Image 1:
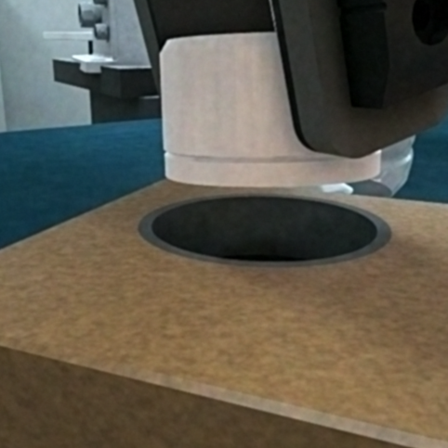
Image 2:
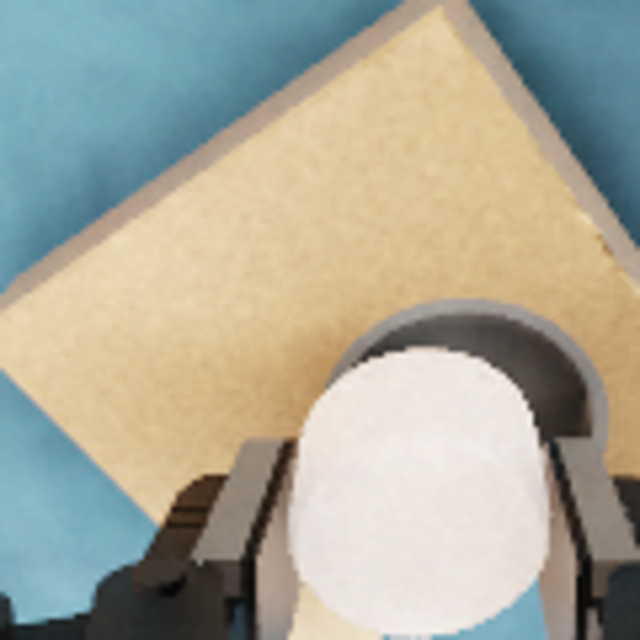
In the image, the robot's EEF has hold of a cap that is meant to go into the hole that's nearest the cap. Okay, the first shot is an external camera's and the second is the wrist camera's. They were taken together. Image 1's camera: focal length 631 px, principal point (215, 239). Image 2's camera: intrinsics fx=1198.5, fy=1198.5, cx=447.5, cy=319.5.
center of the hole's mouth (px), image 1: (262, 223)
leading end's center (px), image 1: (271, 174)
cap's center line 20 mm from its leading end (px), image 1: (270, 39)
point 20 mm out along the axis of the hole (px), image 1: (265, 104)
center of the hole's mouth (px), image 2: (463, 425)
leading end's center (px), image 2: (419, 448)
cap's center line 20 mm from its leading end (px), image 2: (418, 543)
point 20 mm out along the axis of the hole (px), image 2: (458, 511)
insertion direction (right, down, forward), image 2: [0.04, -0.48, 0.88]
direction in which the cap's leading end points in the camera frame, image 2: [-0.02, -0.48, 0.87]
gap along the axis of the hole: 0.99 cm
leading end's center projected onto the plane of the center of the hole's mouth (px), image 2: (423, 408)
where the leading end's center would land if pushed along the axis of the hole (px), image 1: (269, 235)
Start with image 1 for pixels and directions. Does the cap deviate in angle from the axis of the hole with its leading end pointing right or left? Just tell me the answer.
right
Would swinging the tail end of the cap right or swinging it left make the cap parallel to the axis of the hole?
right
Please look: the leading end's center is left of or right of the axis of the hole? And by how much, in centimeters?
right, 0.11 cm
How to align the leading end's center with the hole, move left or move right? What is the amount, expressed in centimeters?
left, 0.11 cm
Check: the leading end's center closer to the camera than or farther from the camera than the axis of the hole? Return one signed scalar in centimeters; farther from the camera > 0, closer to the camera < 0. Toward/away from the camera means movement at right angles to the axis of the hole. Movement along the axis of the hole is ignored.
-0.63
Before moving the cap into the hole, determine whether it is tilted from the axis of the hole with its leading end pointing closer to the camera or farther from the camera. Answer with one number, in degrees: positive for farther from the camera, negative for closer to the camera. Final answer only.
-3
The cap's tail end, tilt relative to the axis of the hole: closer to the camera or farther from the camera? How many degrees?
farther, 3°
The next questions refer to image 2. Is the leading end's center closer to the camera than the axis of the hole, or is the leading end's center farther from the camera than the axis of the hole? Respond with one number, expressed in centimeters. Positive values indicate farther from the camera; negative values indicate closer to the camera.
-0.23
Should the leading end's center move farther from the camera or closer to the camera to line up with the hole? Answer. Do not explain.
farther
